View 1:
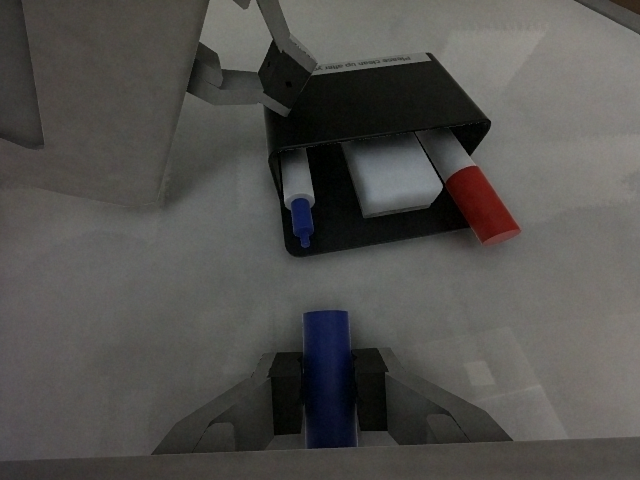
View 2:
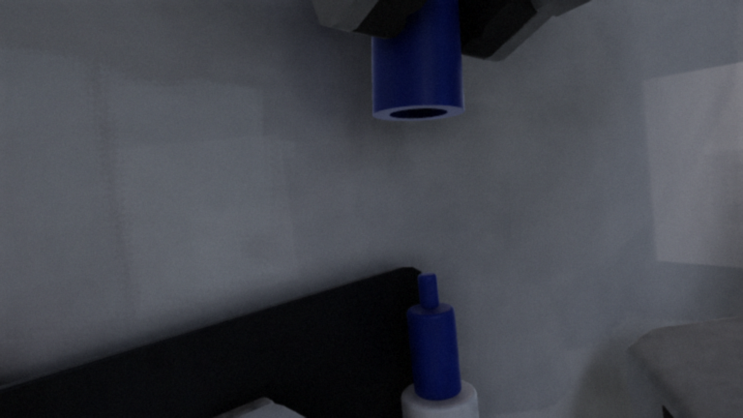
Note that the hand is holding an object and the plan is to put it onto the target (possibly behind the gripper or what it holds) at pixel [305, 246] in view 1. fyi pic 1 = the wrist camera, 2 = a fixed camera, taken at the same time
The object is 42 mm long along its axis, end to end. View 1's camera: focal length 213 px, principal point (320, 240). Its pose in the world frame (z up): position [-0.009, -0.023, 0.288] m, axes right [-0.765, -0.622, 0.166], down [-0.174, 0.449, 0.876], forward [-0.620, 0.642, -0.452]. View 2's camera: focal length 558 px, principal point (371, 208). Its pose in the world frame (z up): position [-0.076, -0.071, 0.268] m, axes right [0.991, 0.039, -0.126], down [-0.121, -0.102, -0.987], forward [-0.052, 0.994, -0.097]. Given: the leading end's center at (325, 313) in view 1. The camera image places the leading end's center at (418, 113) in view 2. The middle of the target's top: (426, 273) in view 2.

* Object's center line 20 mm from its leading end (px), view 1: (328, 370)
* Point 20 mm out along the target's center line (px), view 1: (311, 283)
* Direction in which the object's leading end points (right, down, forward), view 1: [-0.04, -0.90, 0.44]
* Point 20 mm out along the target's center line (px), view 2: (416, 186)
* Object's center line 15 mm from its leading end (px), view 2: (415, 40)
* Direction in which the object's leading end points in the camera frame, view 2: [0.04, 1.00, 0.00]
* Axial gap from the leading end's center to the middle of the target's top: 0.0354 m
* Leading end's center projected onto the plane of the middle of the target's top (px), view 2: (438, 281)
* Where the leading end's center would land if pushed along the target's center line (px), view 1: (312, 238)

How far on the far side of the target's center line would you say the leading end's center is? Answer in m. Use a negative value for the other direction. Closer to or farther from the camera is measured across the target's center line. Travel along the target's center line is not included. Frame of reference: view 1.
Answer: -0.0075

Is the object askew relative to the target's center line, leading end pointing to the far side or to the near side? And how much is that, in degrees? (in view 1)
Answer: 1° to the near side
